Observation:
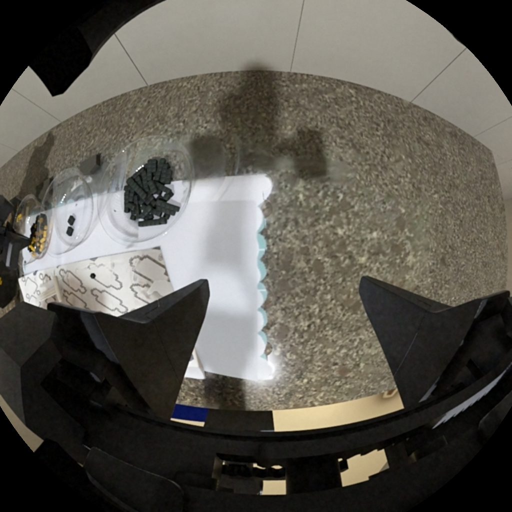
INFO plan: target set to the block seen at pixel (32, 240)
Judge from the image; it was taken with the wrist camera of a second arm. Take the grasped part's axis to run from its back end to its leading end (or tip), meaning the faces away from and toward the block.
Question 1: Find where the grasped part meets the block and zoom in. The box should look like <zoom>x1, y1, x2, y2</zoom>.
<zoom>0, 200, 100, 300</zoom>
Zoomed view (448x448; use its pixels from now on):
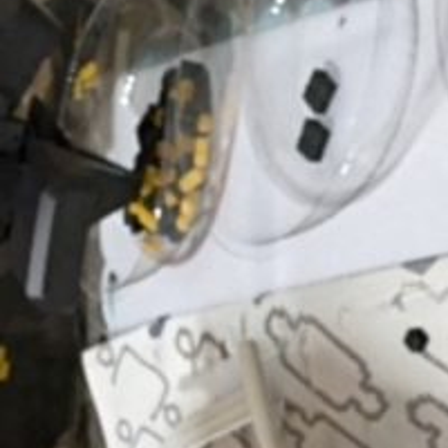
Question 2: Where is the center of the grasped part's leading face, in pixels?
[140, 183]
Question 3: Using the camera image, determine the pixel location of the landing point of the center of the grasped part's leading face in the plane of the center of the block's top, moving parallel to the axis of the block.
[147, 183]
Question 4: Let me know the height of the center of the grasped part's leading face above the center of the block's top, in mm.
5.0 mm
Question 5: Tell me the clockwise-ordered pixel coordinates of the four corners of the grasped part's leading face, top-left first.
[144, 160], [148, 171], [136, 205], [132, 194]
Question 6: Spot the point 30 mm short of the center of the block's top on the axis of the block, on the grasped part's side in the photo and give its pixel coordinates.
[102, 178]
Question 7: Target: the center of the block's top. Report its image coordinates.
[144, 180]
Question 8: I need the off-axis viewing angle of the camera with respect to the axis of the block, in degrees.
62.8°
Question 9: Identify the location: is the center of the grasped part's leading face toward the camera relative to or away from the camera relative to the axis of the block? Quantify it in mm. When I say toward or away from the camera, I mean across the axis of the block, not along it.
Can't tell exactly from this view: somewhere between 7.0 mm toward and 7.0 mm away. I'd look again from closer, or from another side.
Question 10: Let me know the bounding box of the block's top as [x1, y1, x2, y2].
[139, 166, 148, 195]
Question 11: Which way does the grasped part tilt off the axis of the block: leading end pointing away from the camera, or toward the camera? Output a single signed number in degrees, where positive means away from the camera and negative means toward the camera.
-0.7
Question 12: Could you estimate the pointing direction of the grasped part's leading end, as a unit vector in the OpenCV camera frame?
[0.01, -0.02, 1.00]
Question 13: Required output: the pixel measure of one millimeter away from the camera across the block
0.7
